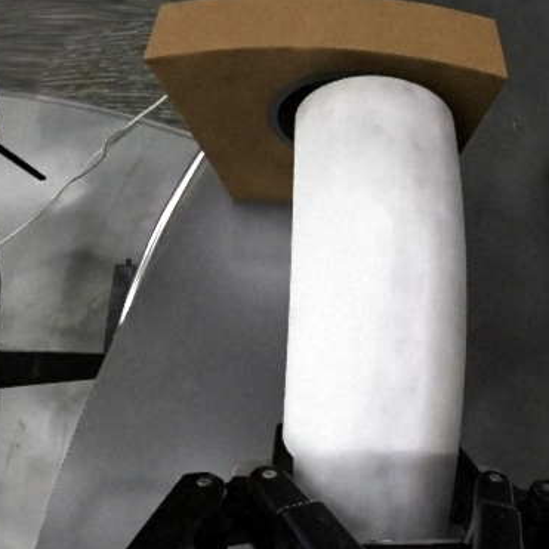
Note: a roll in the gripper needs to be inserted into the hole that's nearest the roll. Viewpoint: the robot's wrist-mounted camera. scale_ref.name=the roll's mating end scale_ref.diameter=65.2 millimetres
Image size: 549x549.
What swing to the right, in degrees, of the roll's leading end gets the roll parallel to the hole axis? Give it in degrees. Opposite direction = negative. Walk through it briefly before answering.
Leading end at (374, 124)
50 mm back along its center line: (378, 231)
If it were straight, that would be at (370, 231)
The difference has a component of 7.5 px to the right
At about 2.65 px/mm, that's 7.5 / 2.65 = 2.8 mm
Its tail end leans asin(2.8 / 50) = 3° that way, so its leading end points to the left
Answer: 3
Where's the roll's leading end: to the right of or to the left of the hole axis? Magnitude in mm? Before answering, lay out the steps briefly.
Leading end at (374, 124), hole at (354, 125)
Gap along the axis ≈ 7.4 mm
Pushed straight in, it lands at (374, 110)
Its miss has a component of 19.4 px to the right
Scale that way ≈ 2.33 px/mm
Offset = 19.4 / 2.33 = 8.3 mm
Answer: 8.3 mm right
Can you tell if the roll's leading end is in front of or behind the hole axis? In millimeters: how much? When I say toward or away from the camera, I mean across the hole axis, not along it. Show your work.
Leading end at (374, 124), hole at (354, 125)
Gap along the axis ≈ 7.4 mm
Pushed straight in, it lands at (374, 110)
Its miss has a component of 16.6 px toward the viewer
Scale that way ≈ 1.22 px/mm
Offset = 16.6 / 1.22 = 13.6 mm
Answer: 13.6 mm in front
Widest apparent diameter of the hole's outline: 157 px
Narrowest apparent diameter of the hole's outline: 82 px
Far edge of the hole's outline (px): (355, 160)
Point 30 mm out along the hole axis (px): (352, 181)
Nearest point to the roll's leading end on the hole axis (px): (354, 138)
